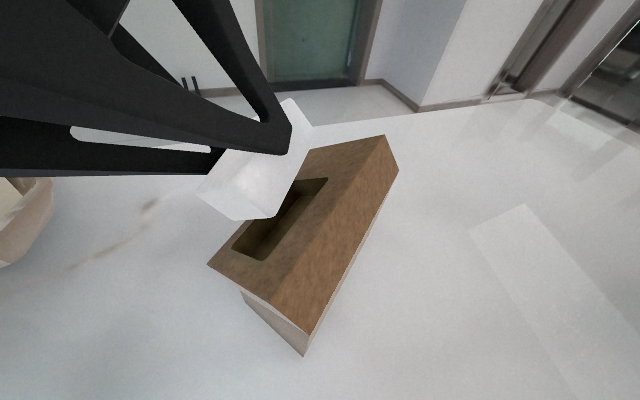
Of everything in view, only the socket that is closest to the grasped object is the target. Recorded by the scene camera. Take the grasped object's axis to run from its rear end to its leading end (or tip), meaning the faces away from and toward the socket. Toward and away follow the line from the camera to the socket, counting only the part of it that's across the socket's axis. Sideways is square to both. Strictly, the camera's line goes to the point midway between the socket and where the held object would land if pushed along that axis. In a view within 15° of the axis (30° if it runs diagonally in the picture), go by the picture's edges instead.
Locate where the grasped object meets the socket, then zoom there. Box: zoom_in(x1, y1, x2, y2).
zoom_in(170, 100, 380, 310)
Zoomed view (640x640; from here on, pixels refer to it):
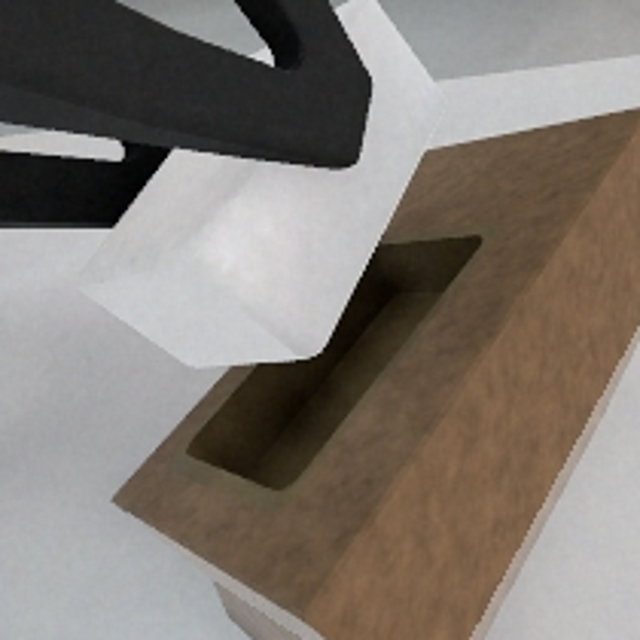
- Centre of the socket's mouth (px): [335, 342]
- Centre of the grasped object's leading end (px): [326, 232]
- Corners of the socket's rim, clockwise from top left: [364, 243], [488, 235], [290, 497], [180, 452]
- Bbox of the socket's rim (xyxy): [180, 235, 488, 497]
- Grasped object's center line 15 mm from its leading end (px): [262, 168]
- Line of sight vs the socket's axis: 63°
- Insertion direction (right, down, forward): [0.49, 0.71, 0.51]
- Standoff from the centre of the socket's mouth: 17.6 mm
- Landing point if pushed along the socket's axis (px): [383, 307]
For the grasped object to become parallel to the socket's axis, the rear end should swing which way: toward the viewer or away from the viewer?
Away
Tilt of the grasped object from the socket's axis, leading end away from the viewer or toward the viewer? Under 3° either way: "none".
Away
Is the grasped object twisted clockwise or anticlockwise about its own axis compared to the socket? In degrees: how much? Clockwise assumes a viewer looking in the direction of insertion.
Anticlockwise, 10°
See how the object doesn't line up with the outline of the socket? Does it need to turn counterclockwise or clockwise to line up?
clockwise
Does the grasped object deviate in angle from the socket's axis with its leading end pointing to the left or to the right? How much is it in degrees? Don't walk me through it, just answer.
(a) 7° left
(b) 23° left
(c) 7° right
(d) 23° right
c
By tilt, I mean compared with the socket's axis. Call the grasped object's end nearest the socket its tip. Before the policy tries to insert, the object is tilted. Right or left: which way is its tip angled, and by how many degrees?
Right, 7 degrees
